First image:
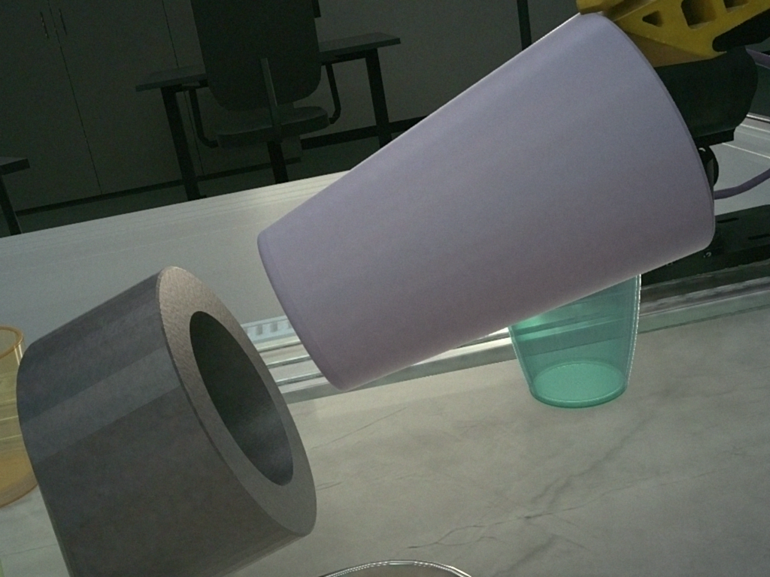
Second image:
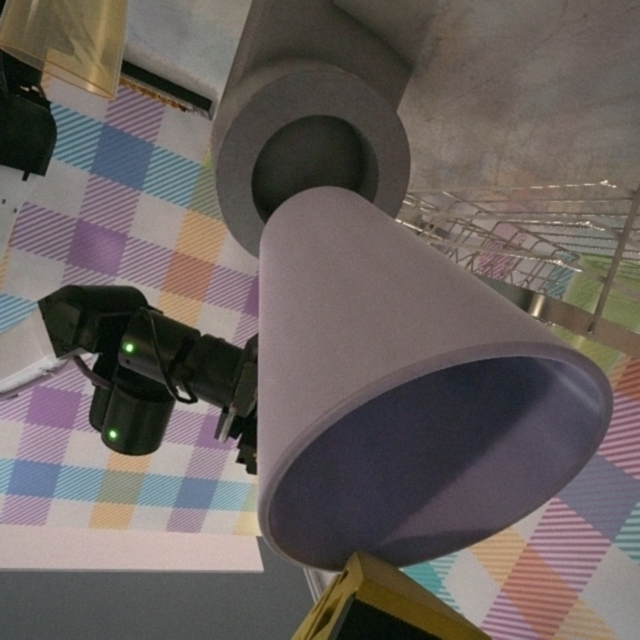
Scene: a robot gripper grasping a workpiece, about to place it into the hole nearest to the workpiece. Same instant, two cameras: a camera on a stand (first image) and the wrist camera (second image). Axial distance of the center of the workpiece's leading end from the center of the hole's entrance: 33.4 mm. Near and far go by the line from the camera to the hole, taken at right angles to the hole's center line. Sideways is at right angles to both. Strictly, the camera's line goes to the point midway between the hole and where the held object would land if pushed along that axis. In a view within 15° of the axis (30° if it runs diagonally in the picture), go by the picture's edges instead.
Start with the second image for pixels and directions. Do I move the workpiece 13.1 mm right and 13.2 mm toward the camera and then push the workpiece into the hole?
Yes. It's already straight, so go ahead.
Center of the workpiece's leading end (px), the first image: (300, 313)
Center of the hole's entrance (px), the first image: (243, 396)
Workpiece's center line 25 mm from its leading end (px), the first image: (365, 278)
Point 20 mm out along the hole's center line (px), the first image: (293, 370)
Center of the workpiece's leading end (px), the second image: (322, 247)
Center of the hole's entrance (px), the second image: (317, 186)
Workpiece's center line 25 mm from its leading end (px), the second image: (334, 272)
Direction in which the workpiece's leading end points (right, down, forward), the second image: [-0.22, -0.59, 0.78]
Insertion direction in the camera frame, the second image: [-0.24, -0.61, 0.76]
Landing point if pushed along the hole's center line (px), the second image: (307, 218)
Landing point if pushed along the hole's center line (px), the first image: (215, 360)

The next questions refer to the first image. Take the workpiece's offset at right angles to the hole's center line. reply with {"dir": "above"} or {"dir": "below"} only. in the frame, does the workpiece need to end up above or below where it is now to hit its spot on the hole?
{"dir": "below"}

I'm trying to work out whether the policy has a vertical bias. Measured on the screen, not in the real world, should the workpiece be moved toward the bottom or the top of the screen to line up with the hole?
Bottom
